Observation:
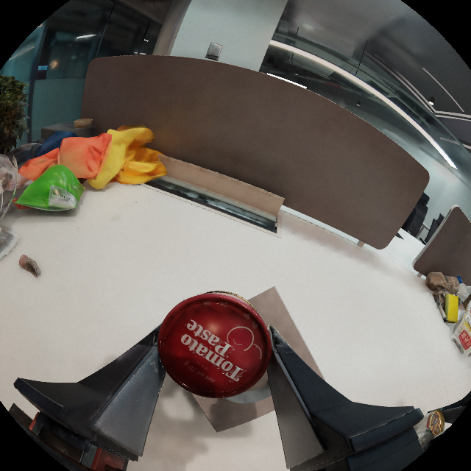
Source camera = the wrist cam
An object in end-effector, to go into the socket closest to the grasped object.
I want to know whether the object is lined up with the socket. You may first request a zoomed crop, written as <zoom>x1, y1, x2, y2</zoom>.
<zoom>120, 190, 360, 430</zoom>
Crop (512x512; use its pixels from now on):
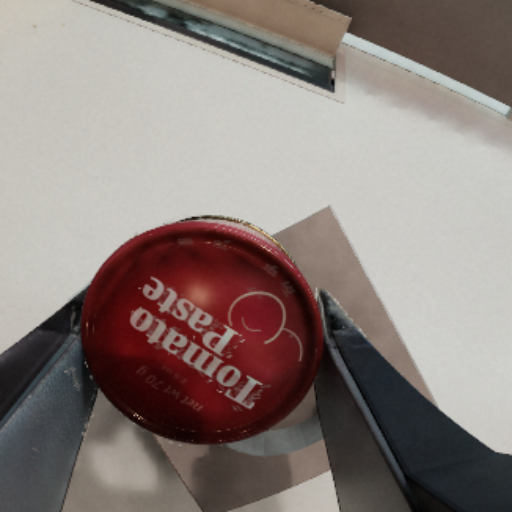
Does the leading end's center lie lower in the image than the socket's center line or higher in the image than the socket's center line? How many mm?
28.4 mm higher
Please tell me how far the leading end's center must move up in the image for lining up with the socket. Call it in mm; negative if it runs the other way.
-28.4
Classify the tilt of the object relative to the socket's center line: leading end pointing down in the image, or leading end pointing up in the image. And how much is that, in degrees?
6.2 degrees up
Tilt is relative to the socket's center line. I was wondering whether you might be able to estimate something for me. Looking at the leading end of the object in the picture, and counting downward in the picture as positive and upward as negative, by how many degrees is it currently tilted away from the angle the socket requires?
-6.2°
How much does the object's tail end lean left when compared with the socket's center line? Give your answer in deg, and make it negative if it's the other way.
-0.1
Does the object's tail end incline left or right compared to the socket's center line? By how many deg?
0.1 degrees right
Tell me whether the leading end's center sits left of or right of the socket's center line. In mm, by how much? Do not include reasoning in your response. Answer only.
18.0 mm left
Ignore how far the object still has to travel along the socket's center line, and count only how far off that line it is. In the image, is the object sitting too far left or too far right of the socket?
Left
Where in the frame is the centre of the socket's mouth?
(272, 382)
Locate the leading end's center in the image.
(212, 305)
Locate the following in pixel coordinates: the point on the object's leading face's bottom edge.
(213, 388)
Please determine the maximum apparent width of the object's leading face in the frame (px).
184
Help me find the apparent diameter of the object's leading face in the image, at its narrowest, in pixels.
172
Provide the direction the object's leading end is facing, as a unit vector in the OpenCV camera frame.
[0.00, 0.27, 0.96]
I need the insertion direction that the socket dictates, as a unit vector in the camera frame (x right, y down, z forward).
[0.00, 0.38, 0.93]
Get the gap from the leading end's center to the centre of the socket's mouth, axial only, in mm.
14.5
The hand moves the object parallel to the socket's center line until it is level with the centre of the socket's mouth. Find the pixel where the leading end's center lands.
(216, 301)
